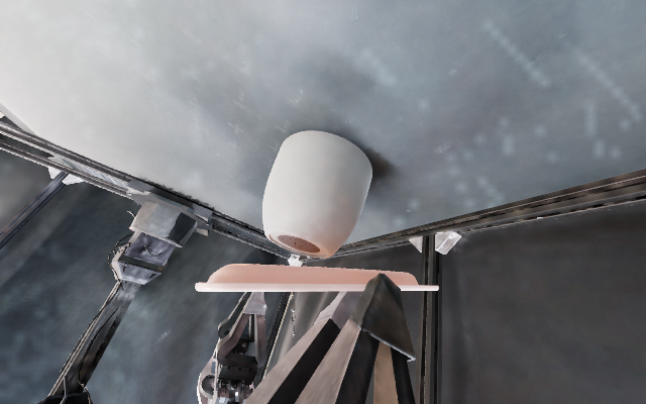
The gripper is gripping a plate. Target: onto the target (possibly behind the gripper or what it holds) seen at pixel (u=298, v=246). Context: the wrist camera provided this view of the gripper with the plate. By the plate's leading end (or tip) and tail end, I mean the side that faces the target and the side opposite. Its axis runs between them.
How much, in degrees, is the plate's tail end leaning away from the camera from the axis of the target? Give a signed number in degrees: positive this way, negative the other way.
+4
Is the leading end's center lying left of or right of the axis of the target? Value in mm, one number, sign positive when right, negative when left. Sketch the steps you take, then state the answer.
Leading end at (289, 273), target at (298, 246)
Gap along the axis ≈ 30.8 mm
Pushed straight on, it lands at (300, 243)
Its miss has a component of 1.1 px right
Scale that way ≈ 0.96 px/mm
Offset = 1.1 / 0.96 = 1.1 mm
Final answer: +1.1
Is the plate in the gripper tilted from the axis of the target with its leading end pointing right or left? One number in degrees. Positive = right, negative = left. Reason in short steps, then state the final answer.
Leading end at (289, 273)
10 mm back along its center line: (289, 285)
If it were straight, that would be at (286, 284)
The difference has a component of 2.9 px right
At about 1.07 px/mm, that's 2.9 / 1.07 = 2.7 mm
Its tail end leans asin(2.7 / 10) = 16° that way, so its leading end points left
Final answer: -16
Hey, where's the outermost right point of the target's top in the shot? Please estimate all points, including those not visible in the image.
(331, 257)
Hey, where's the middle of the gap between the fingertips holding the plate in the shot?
(370, 279)
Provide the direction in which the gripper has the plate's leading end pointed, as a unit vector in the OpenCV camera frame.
[0.01, -0.93, 0.37]
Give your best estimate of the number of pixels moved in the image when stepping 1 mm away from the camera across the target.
0.2
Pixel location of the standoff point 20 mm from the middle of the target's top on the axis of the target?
(291, 264)
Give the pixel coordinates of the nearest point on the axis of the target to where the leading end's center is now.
(288, 275)
